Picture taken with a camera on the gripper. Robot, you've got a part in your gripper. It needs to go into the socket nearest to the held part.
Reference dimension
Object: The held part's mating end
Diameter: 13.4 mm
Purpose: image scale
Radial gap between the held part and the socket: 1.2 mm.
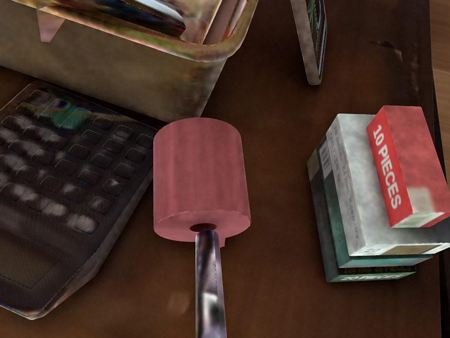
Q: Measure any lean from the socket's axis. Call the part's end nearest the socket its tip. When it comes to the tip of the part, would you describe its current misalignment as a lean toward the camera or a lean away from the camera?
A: Away
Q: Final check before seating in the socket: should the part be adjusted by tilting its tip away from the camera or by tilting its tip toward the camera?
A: It should be adjusted by tilting its tip 21° toward the camera.
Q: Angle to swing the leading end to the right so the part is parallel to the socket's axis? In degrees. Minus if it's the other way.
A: -1
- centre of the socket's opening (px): (203, 227)
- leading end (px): (207, 233)
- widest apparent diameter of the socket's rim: 28 px
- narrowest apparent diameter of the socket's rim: 9 px
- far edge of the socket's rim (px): (203, 232)
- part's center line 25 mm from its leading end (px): (208, 272)
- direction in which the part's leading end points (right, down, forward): [-0.09, -0.69, 0.71]
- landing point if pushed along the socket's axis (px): (206, 226)
